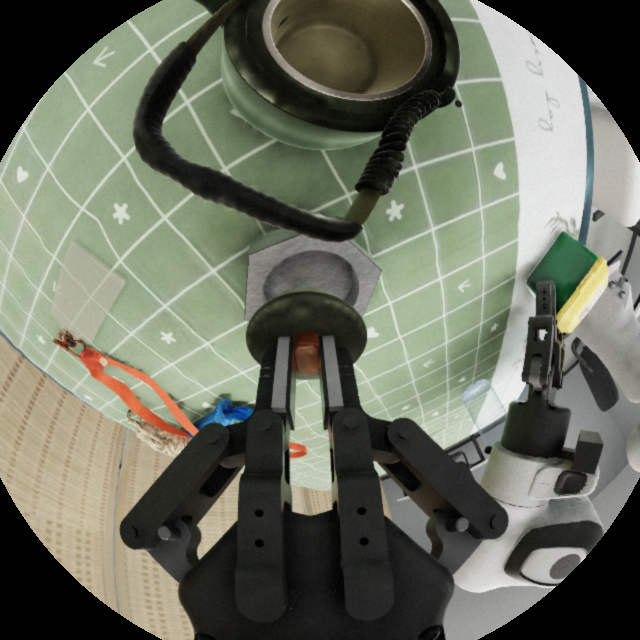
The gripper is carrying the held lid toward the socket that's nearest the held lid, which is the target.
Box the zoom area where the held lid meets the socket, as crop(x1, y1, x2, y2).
crop(220, 200, 430, 410)
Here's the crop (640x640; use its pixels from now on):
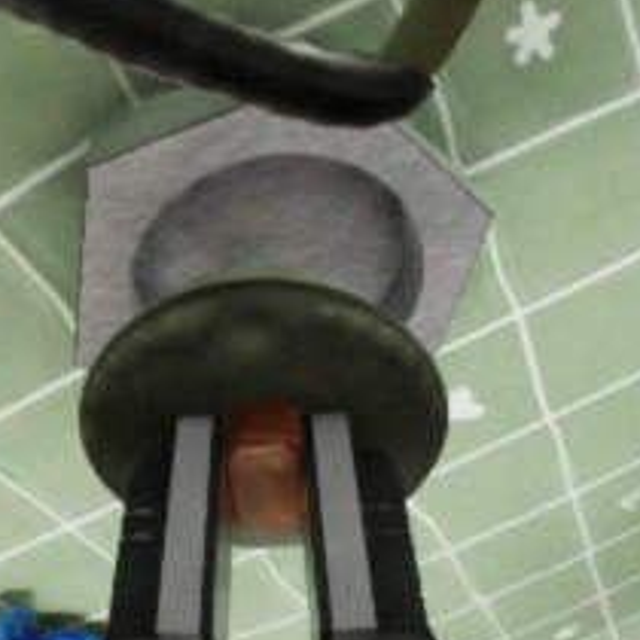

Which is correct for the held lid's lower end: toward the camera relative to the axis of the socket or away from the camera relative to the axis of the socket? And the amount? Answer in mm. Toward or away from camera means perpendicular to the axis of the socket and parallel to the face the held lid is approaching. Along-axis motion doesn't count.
toward, 2 mm

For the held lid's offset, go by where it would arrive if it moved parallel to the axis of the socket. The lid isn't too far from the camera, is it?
No, it isn't.

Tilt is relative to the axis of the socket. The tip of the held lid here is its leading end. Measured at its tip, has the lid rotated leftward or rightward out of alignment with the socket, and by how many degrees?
Rightward, 7°

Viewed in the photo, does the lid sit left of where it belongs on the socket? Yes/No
Yes

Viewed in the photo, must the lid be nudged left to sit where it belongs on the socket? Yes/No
No

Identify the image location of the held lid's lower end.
(263, 382)

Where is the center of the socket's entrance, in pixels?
(279, 290)

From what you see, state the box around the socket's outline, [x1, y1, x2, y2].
[127, 153, 424, 400]

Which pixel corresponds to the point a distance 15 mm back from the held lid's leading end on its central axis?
(264, 448)

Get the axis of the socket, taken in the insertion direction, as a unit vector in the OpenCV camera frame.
[-0.18, -0.65, 0.74]

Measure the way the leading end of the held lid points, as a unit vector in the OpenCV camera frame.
[-0.05, -0.67, 0.75]

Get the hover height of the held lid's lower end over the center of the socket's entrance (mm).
27 mm

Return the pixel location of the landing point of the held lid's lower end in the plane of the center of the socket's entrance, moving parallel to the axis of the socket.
(244, 291)

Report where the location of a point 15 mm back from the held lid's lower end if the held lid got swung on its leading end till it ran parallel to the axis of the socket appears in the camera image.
(276, 446)

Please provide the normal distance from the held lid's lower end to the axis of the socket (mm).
7 mm
